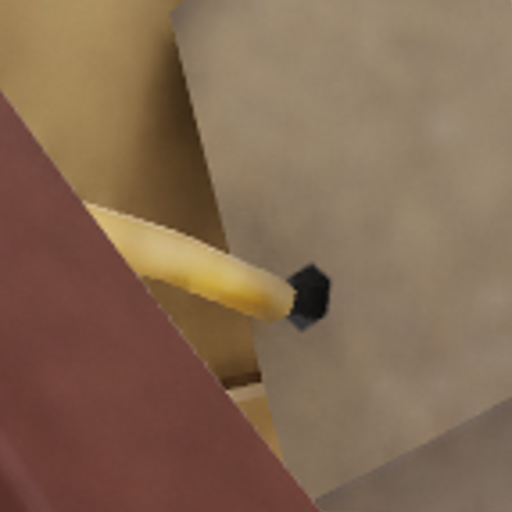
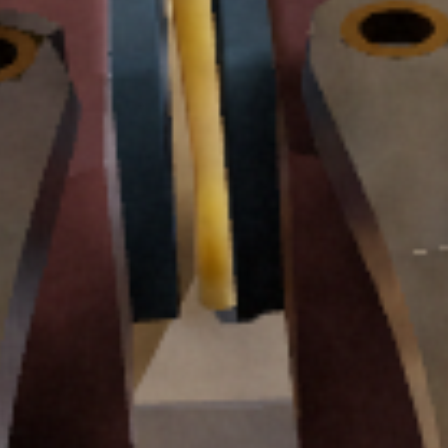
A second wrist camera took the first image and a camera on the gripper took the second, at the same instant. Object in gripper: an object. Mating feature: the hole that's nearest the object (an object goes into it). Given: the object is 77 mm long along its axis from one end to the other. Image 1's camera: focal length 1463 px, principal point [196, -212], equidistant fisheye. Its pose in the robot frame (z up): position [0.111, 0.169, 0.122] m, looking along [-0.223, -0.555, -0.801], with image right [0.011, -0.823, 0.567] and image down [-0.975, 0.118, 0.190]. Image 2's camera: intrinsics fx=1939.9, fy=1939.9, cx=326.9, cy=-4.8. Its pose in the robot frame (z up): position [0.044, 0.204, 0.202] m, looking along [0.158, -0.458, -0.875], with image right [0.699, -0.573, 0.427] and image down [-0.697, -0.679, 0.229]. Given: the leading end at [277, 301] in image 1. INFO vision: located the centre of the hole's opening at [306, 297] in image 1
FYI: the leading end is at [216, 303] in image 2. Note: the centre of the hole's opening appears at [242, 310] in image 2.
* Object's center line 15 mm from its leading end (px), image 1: [158, 253]
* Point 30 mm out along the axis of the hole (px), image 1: [10, 229]
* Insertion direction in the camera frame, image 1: [0.71, 0.37, 0.59]
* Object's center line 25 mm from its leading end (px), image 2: [206, 57]
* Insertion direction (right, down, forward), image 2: [0.16, 0.93, 0.32]
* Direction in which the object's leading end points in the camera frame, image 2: [0.02, 0.95, 0.31]
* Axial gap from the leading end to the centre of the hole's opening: 0.4 mm
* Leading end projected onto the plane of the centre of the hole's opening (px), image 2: [217, 306]
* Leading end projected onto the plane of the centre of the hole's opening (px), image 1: [280, 301]
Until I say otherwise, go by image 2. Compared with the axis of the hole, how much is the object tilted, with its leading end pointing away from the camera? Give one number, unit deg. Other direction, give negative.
-0.1
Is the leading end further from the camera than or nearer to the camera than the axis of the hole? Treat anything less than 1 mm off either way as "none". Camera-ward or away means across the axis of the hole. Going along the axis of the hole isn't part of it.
Further
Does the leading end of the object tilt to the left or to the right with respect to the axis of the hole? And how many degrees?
Left, 7.9°
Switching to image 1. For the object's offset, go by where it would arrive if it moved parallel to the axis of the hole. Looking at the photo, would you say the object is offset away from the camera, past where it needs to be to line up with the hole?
Yes
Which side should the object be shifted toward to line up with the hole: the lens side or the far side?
the lens side
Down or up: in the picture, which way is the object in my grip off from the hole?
down
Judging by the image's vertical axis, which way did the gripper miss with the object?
Down
